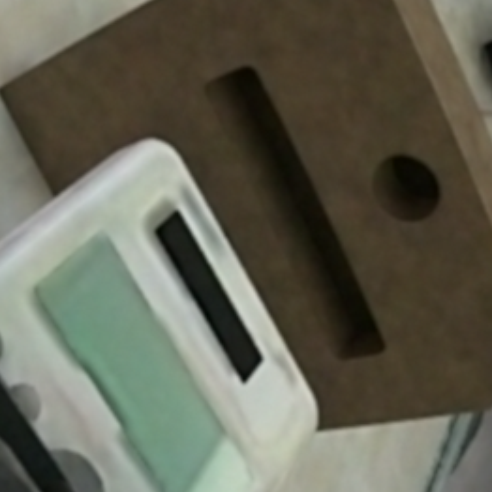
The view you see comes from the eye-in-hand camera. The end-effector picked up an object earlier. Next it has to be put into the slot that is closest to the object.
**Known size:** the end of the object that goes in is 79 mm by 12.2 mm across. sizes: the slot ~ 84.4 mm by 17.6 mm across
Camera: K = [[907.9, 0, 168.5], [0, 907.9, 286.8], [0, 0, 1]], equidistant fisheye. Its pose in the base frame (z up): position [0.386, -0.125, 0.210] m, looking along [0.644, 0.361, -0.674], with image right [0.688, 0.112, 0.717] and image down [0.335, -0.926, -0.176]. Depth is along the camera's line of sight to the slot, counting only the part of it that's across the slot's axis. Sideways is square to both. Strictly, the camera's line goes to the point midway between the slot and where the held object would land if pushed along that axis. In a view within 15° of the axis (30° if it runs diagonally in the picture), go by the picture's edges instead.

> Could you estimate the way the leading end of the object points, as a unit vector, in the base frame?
[0.62, 0.79, 0.01]
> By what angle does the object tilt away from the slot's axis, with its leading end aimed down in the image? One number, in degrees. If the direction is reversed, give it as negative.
-3
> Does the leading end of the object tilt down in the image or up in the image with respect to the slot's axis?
up
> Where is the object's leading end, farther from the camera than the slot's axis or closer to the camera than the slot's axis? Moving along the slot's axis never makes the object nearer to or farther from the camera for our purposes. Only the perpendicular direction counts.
closer
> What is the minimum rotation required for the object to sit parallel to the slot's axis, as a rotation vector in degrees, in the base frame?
[0, 0, -3]
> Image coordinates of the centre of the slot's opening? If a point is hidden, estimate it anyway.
(298,220)
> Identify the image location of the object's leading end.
(233,284)
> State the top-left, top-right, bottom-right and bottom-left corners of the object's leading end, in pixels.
(136,154), (173,138), (323,407), (284,412)
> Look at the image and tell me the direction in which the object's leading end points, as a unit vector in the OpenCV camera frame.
[0.52, -0.52, 0.68]
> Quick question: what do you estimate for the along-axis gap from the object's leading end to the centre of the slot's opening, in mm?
37 mm
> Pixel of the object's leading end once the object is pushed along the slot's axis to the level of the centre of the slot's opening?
(303,216)
